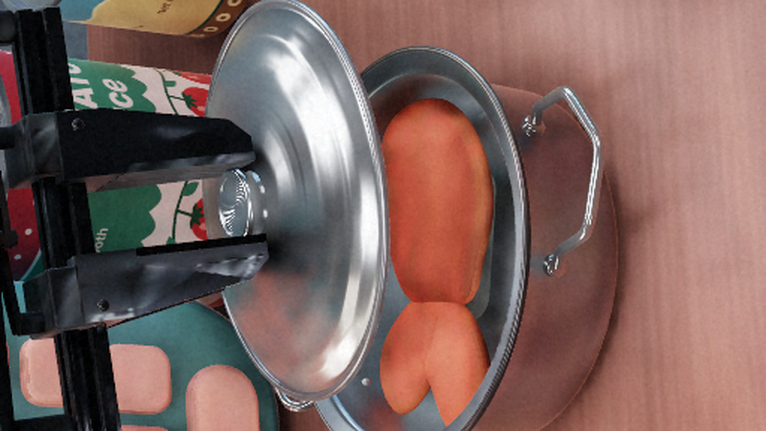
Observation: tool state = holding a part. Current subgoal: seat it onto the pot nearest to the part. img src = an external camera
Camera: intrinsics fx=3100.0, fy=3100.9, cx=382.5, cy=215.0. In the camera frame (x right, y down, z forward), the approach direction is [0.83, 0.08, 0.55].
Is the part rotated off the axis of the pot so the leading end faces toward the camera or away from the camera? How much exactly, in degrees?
toward, 5°
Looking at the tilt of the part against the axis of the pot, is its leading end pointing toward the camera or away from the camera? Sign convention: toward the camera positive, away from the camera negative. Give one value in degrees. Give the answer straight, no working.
5
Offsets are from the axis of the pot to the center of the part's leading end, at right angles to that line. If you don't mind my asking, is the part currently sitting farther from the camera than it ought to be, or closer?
farther
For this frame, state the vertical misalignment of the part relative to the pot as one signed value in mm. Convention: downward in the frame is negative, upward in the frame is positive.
+11 mm
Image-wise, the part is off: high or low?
High
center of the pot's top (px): (400, 257)
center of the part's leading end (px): (299, 198)
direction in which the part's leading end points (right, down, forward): [0.88, -0.09, 0.47]
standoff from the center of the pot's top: 1.9 cm
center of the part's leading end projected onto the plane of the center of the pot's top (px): (365, 205)
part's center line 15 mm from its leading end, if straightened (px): (244, 193)
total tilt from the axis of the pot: 11°
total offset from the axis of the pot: 2.0 cm
